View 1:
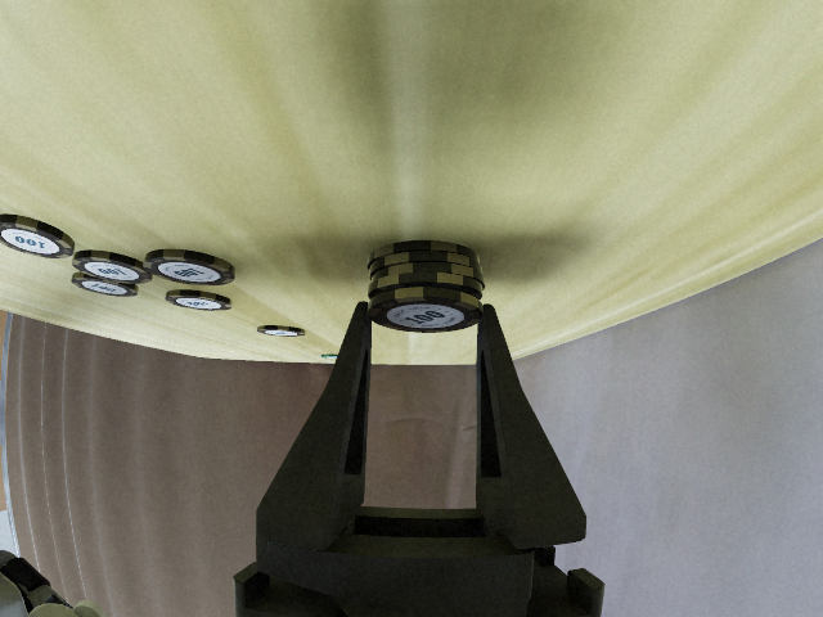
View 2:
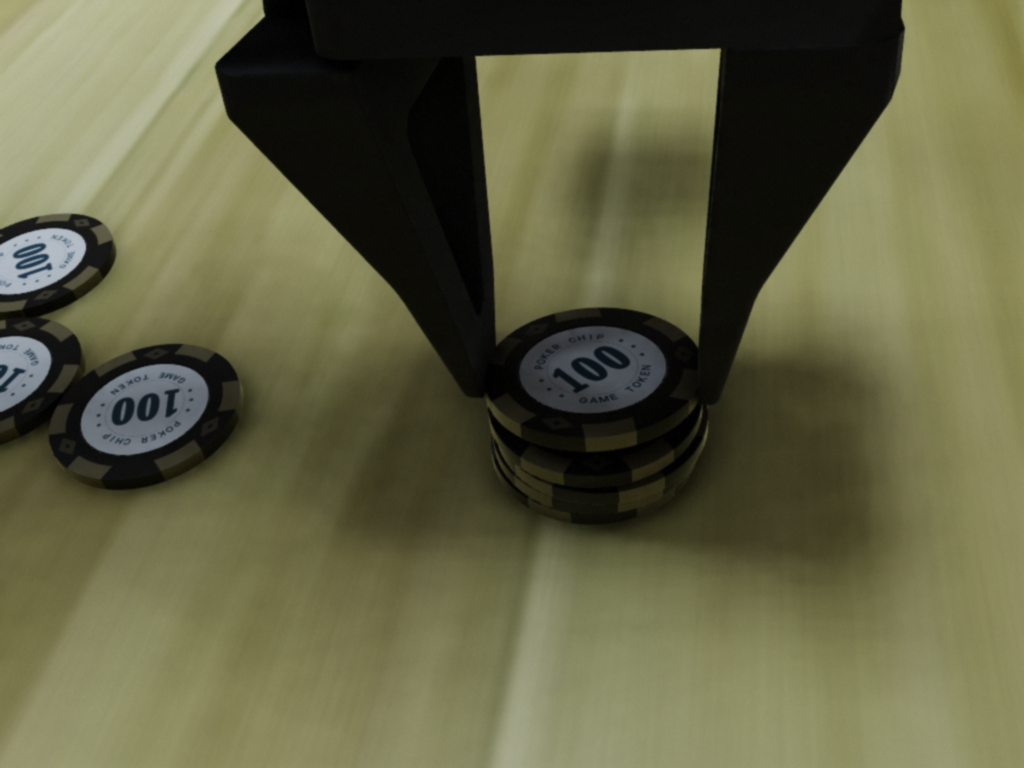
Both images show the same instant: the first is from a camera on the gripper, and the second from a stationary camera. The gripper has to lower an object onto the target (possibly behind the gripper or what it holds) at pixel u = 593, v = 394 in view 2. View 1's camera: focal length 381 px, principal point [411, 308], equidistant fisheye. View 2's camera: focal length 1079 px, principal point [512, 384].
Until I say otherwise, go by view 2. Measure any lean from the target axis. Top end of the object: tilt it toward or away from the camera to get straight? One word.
toward
